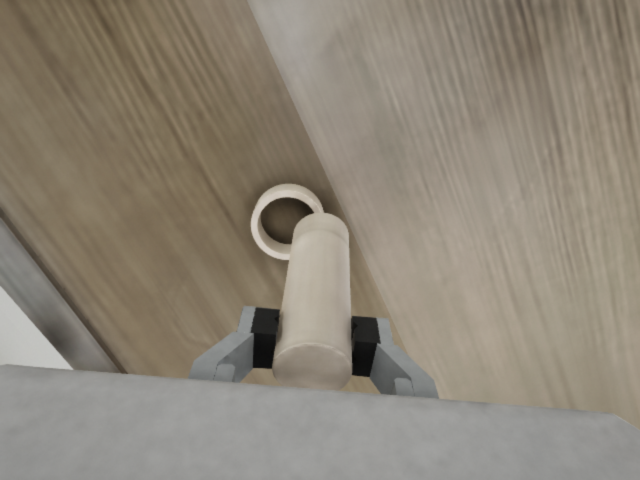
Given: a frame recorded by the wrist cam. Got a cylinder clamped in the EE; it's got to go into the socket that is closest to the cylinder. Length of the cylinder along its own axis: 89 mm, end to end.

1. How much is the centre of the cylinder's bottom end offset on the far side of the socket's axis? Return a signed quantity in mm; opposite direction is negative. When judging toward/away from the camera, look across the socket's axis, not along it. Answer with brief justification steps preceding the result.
Leading end at (320, 235), socket at (287, 226)
Gap along the axis ≈ 7.0 mm
Pushed straight in, it lands at (320, 231)
Its miss has a component of 1.5 px further from the camera
Scale that way ≈ 1.71 px/mm
Offset = 1.5 / 1.71 = 0.9 mm
So: 0.9

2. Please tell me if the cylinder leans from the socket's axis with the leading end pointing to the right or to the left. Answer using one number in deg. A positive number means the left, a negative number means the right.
-1

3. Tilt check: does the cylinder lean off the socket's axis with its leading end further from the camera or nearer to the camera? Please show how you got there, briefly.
If it were straight, the cylinder would be seen about 22° from end-on
It's seen about 34° from end-on
Its tail end leans 34 - 22 = 12° further from the camera, so its leading end points nearer to the camera
So: Nearer

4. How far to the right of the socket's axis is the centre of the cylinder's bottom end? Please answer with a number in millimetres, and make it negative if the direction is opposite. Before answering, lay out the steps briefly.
Leading end at (320, 235), socket at (287, 226)
Gap along the axis ≈ 7.0 mm
Pushed straight in, it lands at (320, 231)
Its miss has a component of 33.4 px to the right
Scale that way ≈ 1.83 px/mm
Offset = 33.4 / 1.83 = 18.3 mm
So: 18.3

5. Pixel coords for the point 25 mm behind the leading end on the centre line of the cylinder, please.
(319, 264)

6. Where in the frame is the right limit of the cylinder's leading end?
(348, 238)

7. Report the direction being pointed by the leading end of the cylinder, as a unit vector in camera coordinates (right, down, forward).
[0.03, -0.56, 0.83]
